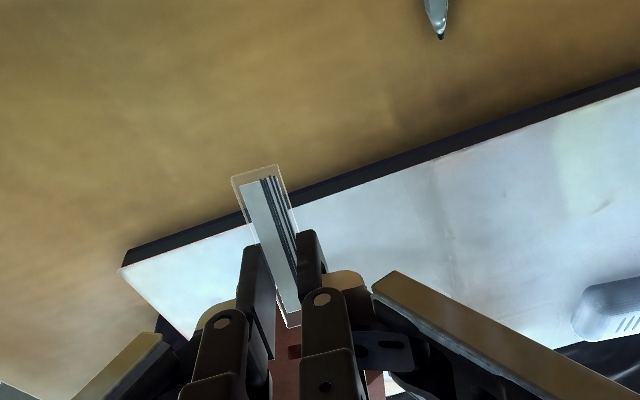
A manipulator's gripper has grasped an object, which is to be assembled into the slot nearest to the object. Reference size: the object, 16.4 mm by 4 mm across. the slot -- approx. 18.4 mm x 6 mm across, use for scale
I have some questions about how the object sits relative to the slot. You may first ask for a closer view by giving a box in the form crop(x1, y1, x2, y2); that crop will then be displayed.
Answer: crop(210, 200, 410, 400)
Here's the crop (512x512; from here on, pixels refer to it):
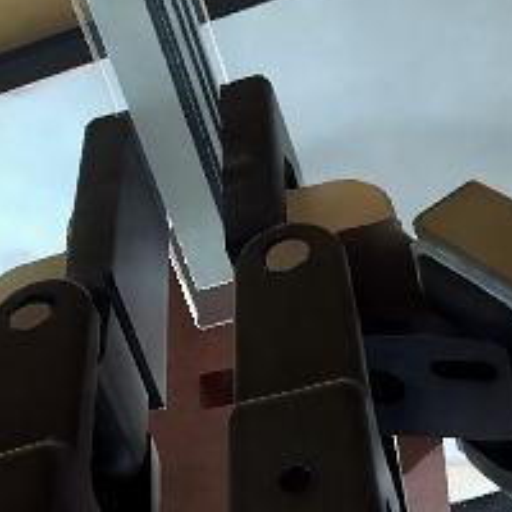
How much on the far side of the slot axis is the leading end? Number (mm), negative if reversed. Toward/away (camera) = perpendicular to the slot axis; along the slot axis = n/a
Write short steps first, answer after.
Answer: Leading end at (248, 309), slot at (257, 380)
Gap along the axis ≈ 6.8 mm
Pushed straight in, it lands at (255, 333)
Its miss has a component of 45.4 px farther from the camera
Scale that way ≈ 5.65 px/mm
Offset = 45.4 / 5.65 = 8.0 mm
So: 8.0
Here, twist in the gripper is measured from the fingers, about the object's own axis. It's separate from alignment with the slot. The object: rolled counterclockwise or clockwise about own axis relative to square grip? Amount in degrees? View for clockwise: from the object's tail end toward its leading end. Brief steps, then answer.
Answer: Across its leading end, its midline runs from (198, 323) to (298, 296)
Square in the fingers, that would run from (198, 322) to (298, 297)
So it's rolled about 2° counterclockwise
So: counterclockwise, 2°
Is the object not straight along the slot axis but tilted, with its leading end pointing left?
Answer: no
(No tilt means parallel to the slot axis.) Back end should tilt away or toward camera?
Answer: toward
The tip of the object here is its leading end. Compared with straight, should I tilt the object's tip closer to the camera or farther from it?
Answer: Farther from the camera.
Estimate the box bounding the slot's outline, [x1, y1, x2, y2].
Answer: [198, 351, 318, 410]
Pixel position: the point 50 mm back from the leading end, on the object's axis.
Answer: (151, 38)
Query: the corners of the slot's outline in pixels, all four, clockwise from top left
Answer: (198, 375), (312, 351), (318, 386), (200, 410)
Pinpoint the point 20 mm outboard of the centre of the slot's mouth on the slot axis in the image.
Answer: (234, 309)
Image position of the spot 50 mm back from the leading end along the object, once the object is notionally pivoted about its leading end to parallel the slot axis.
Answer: (180, 90)
